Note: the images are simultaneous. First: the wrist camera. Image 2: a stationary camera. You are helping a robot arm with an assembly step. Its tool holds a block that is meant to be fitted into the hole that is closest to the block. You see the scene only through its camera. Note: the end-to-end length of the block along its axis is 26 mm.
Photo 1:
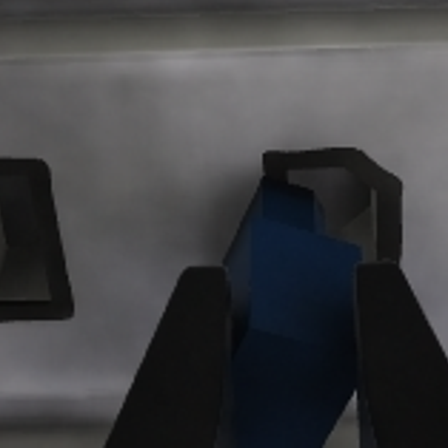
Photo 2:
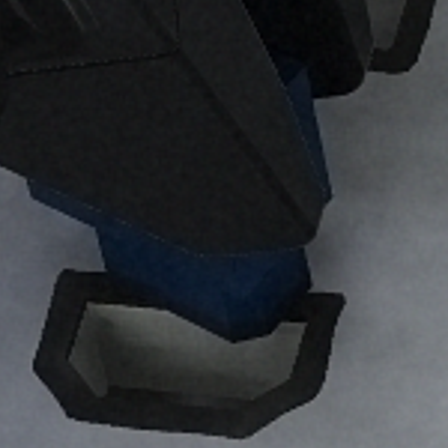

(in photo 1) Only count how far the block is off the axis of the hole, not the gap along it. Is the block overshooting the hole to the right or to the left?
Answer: left
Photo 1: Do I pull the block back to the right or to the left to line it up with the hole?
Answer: right
